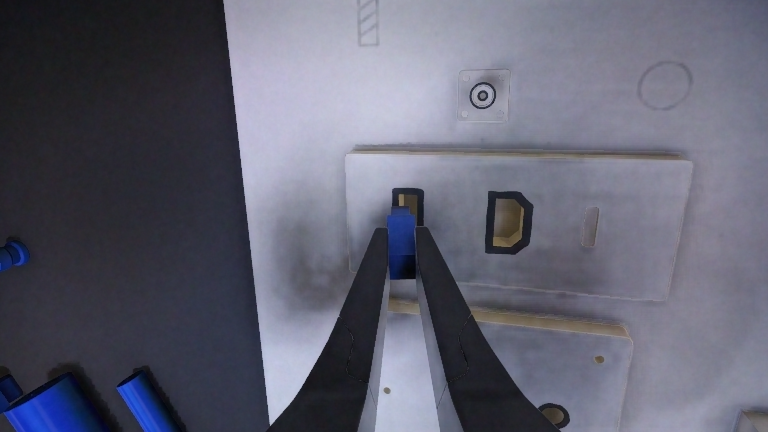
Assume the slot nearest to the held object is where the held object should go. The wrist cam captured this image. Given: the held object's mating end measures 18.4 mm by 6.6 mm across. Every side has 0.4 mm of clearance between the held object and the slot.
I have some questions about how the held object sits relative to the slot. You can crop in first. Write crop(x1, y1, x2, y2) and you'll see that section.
crop(340, 170, 460, 290)
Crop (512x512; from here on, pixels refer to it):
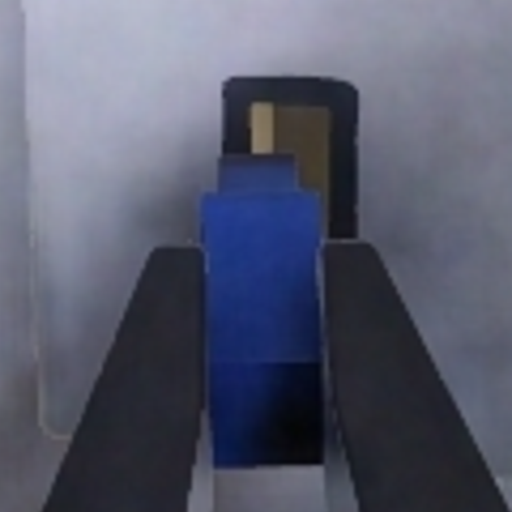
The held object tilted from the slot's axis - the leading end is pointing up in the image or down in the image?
up
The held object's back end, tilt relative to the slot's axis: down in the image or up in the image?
down
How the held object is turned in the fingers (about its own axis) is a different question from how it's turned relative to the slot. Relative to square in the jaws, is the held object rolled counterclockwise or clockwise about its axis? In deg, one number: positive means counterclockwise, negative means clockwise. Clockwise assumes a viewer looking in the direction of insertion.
0
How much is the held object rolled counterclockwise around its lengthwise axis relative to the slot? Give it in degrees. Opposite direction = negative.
0
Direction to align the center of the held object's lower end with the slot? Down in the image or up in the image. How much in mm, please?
2 mm up
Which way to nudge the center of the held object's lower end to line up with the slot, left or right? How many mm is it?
2 mm right
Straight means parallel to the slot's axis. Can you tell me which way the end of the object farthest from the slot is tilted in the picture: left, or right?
Right
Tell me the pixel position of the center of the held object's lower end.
(259, 245)
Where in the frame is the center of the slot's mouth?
(288, 209)
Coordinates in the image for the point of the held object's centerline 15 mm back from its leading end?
(264, 338)
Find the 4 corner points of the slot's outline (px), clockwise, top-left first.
(247, 102), (331, 106), (328, 314), (248, 308)
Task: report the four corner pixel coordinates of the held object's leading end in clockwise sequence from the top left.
(219, 154), (295, 151), (297, 330), (225, 332)
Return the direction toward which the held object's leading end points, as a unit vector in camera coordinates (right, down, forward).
[0.01, -0.48, 0.88]
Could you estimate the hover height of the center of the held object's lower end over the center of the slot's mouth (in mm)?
3
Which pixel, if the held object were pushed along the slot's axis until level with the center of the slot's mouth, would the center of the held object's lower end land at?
(266, 234)
